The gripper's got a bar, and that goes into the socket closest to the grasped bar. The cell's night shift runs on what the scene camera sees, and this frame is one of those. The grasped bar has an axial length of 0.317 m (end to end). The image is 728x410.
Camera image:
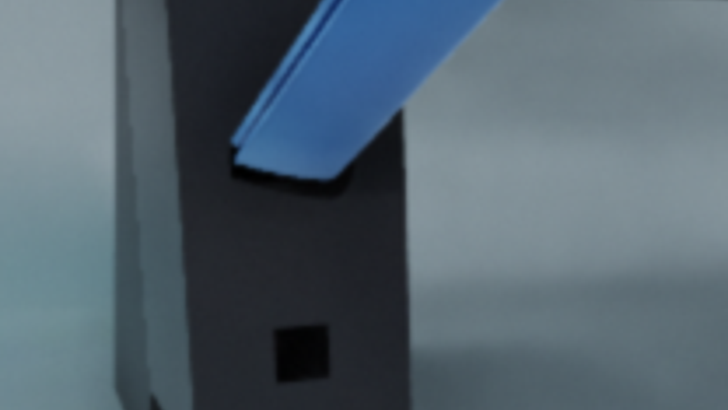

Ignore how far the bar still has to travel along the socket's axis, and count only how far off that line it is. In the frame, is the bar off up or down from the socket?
up
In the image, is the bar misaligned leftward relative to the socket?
Yes
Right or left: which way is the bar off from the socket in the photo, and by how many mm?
Left, 2.1 mm
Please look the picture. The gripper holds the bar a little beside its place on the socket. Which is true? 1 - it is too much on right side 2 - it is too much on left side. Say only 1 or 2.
2
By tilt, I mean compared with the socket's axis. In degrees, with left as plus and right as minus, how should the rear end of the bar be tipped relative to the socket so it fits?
+3.2°
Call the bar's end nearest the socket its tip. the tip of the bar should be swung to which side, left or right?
right
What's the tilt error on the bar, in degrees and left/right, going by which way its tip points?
3.2° left
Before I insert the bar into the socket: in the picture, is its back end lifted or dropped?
Lifted
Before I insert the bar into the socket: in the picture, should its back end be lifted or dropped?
Dropped
